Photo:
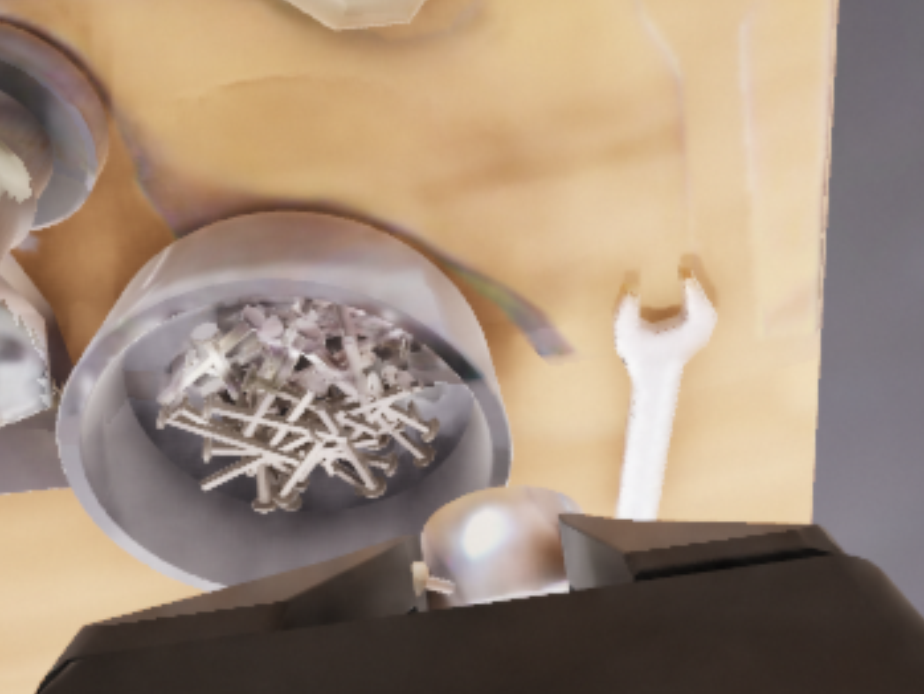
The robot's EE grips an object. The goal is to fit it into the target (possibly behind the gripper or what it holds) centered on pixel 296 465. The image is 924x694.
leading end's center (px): x=504, y=532
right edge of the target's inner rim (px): x=494, y=466
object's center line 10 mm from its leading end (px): x=509, y=582
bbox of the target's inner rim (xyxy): [81, 296, 491, 592]
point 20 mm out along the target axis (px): x=285, y=550
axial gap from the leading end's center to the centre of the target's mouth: 13 mm
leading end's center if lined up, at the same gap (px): x=288, y=520
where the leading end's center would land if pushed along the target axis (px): x=498, y=479
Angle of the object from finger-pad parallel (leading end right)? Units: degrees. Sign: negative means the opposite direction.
+0.4
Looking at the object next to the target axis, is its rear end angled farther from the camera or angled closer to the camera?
farther
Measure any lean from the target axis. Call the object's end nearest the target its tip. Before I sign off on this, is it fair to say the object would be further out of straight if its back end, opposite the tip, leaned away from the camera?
Yes
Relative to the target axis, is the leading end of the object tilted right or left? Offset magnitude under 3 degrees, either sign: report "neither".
neither
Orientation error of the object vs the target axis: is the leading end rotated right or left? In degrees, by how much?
left, 1.8 degrees
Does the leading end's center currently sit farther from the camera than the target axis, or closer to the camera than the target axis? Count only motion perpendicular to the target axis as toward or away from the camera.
farther
